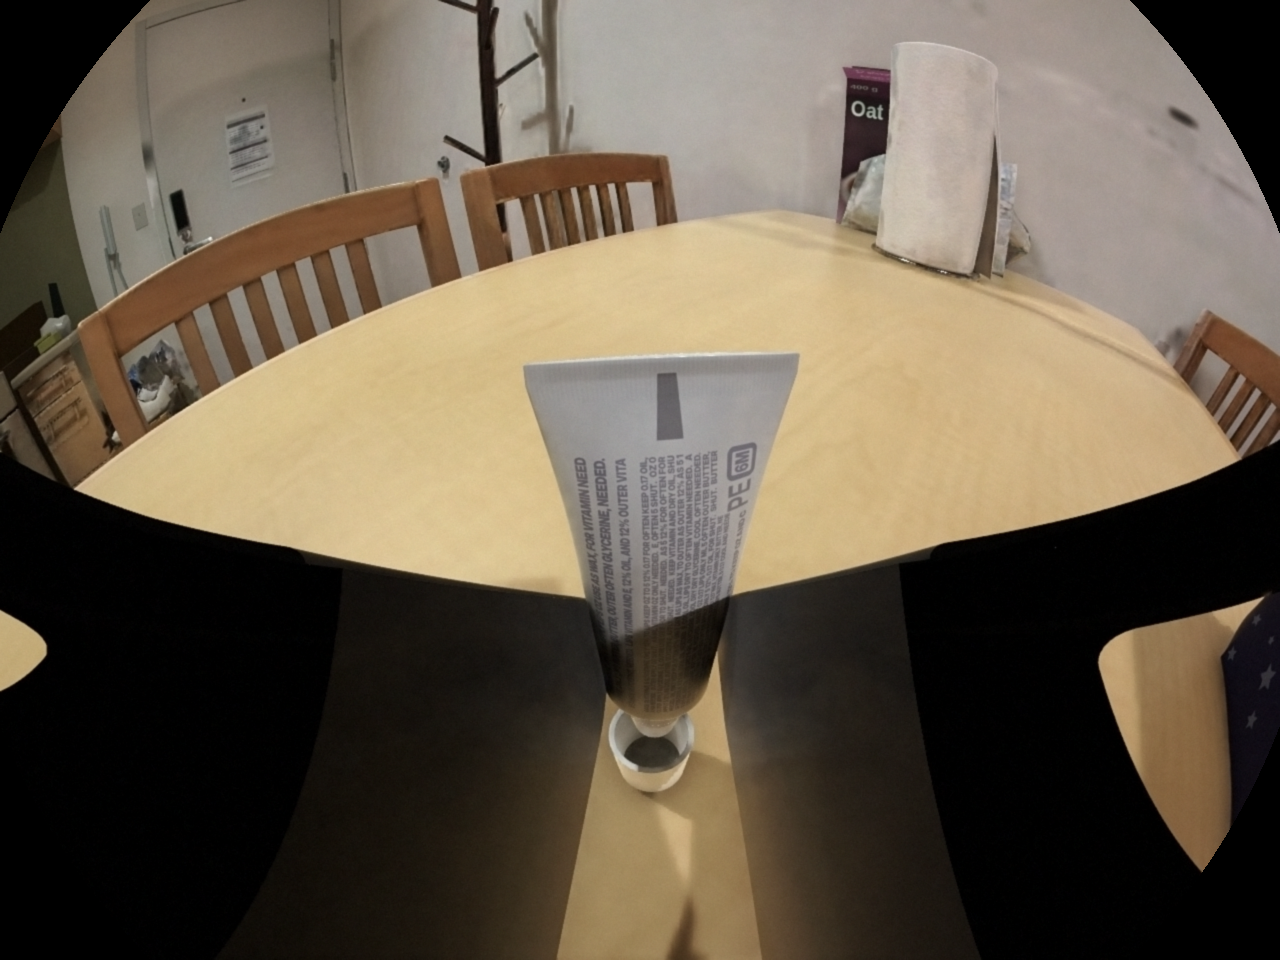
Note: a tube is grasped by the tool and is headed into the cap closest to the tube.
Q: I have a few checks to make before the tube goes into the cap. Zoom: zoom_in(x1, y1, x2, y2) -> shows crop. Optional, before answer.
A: zoom_in(560, 590, 770, 800)
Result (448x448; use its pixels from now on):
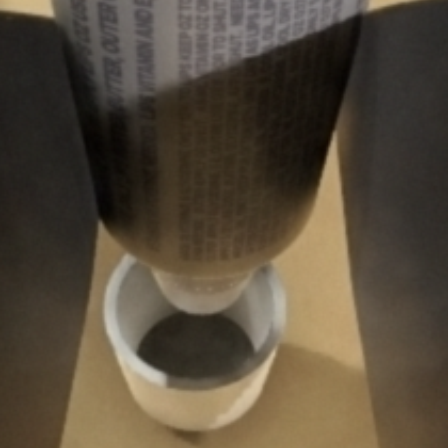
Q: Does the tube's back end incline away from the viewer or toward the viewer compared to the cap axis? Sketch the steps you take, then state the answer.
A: Lower end at (201, 281)
30 mm back along its center line: (212, 57)
If it were straight, that would be at (206, 94)
The difference has a component of 38.9 px away from the viewer
At about 14.09 px/mm, that's 38.9 / 14.09 = 2.8 mm
Its back end leans asin(2.8 / 30) = 5° that way, so its lower end points toward the viewer
=> Away
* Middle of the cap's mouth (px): (195, 306)
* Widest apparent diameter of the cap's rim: 156 px
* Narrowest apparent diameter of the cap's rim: 139 px
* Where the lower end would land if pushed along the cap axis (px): (201, 286)
